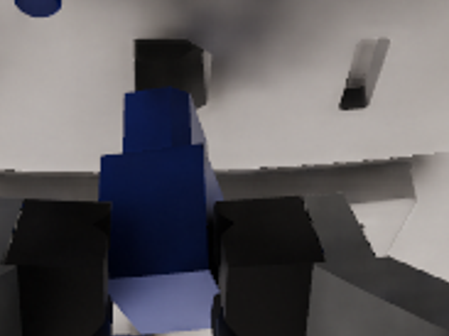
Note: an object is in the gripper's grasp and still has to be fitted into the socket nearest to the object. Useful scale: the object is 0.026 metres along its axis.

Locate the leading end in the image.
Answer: [168, 122]
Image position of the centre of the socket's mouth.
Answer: [169, 81]
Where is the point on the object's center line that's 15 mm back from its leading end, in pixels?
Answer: [170, 222]
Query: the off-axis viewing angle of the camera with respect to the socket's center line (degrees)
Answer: 54
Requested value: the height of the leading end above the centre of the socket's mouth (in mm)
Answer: 5.8
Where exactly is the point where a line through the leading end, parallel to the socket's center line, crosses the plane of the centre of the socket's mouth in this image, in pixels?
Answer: [167, 87]
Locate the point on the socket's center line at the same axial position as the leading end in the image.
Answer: [170, 115]
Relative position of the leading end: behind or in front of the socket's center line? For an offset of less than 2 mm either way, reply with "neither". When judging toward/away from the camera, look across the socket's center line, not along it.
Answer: neither
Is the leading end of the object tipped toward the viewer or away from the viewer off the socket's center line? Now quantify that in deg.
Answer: 1 degree toward
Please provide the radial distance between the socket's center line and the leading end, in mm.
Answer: 1.5
